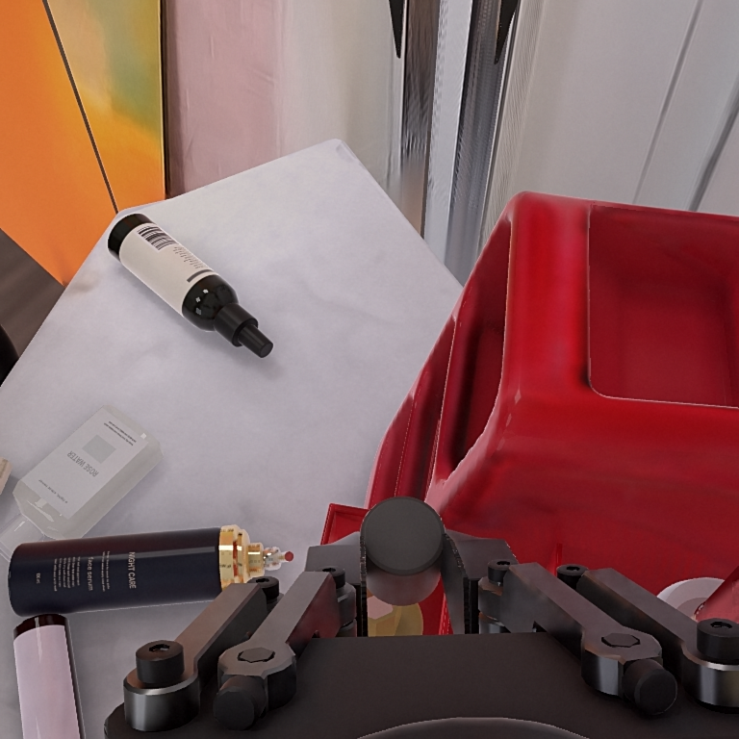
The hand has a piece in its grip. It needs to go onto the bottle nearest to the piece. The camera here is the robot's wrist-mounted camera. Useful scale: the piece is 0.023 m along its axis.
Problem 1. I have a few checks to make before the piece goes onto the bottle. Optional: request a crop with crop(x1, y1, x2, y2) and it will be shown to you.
crop(240, 470, 460, 690)
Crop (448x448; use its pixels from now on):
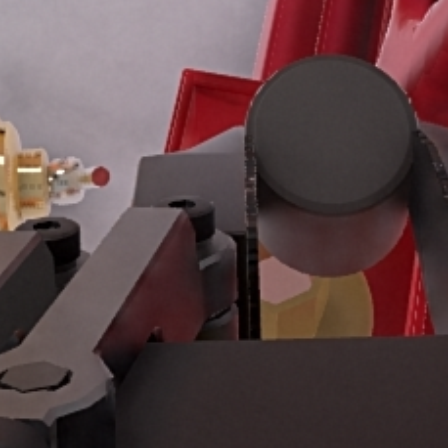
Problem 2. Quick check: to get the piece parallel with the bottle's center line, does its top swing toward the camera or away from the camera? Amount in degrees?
0°
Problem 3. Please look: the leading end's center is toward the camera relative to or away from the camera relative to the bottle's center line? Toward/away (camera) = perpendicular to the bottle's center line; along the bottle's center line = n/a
toward
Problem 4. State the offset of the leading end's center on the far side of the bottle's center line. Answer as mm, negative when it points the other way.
-4
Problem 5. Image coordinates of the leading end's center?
(327, 201)
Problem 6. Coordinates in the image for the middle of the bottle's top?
(273, 257)
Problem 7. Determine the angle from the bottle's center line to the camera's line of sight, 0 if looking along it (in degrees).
20°
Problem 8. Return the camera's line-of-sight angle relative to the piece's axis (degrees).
22°
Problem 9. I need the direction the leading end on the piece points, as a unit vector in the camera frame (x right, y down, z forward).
[0.01, 0.58, 0.82]
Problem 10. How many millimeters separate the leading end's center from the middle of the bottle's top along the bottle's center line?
35 mm
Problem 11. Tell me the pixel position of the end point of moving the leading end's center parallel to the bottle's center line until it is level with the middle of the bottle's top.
(321, 287)
